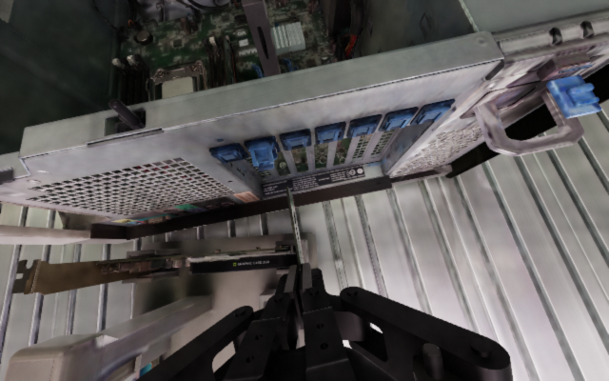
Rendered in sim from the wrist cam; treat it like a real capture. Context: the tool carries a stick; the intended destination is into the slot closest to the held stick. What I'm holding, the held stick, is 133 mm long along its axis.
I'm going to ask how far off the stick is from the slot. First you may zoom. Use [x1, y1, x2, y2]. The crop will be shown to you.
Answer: [170, 0, 520, 350]
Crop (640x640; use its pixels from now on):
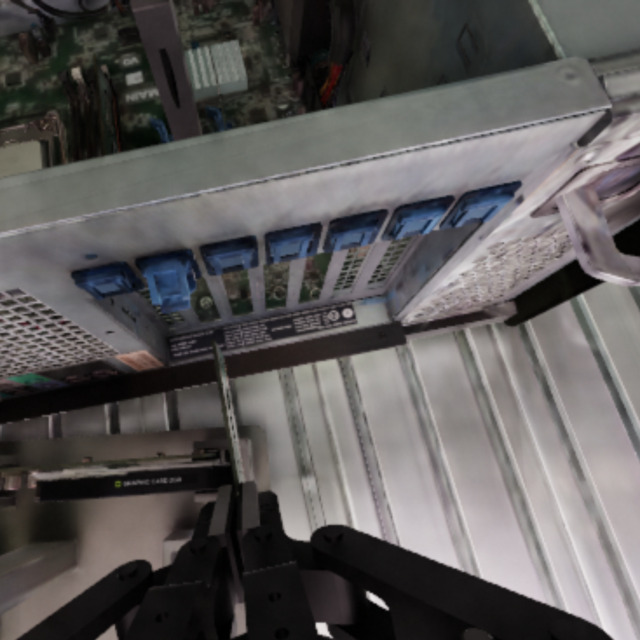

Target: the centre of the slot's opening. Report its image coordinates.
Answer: (171, 81)

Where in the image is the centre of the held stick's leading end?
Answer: (217, 348)

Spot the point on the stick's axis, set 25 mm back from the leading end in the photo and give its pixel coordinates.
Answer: (227, 403)

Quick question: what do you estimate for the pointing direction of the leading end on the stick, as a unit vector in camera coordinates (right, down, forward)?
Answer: [-0.18, -0.95, 0.24]

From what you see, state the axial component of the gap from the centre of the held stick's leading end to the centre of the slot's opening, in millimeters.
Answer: 134

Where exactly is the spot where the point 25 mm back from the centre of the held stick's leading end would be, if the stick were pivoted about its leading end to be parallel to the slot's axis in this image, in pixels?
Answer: (227, 403)

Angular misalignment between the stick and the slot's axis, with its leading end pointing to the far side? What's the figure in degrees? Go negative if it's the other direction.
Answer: -1

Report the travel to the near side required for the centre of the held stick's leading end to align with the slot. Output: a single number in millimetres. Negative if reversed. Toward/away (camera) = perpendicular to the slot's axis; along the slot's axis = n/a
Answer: +19

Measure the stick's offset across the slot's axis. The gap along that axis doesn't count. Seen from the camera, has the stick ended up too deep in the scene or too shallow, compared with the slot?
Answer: Too deep
